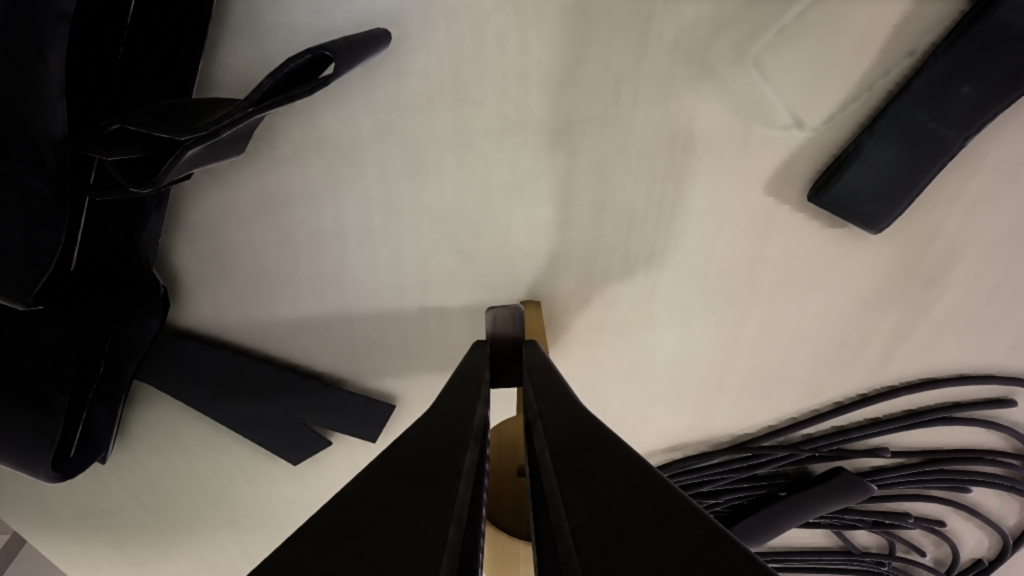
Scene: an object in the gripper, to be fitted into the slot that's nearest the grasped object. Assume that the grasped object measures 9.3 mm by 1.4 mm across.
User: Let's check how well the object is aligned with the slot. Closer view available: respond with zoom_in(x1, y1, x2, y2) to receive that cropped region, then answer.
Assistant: zoom_in(350, 270, 630, 550)
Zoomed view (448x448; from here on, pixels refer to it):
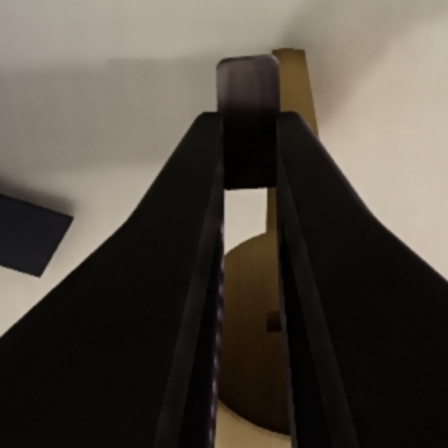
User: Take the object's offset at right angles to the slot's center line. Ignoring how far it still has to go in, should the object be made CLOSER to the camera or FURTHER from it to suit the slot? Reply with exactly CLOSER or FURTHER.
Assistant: CLOSER
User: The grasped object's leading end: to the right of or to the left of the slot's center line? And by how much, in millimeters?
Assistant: 8 mm left
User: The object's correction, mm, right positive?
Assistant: 8 mm
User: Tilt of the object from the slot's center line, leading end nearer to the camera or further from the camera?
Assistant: Nearer
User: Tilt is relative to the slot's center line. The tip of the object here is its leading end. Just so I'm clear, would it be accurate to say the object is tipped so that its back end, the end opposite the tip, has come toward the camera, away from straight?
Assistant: No
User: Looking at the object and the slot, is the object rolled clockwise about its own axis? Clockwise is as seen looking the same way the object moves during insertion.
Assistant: No
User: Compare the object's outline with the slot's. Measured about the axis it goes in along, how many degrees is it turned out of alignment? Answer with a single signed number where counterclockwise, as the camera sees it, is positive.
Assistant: +2 degrees
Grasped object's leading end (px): [249, 186]
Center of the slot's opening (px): [306, 320]
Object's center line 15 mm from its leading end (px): [246, 91]
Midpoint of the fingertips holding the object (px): [249, 145]
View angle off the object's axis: 58 degrees
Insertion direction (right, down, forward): [0.02, 0.79, 0.61]
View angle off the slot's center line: 33 degrees
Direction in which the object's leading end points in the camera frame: [0.03, 0.93, 0.36]
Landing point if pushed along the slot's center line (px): [252, 244]
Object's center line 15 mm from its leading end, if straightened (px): [247, 109]
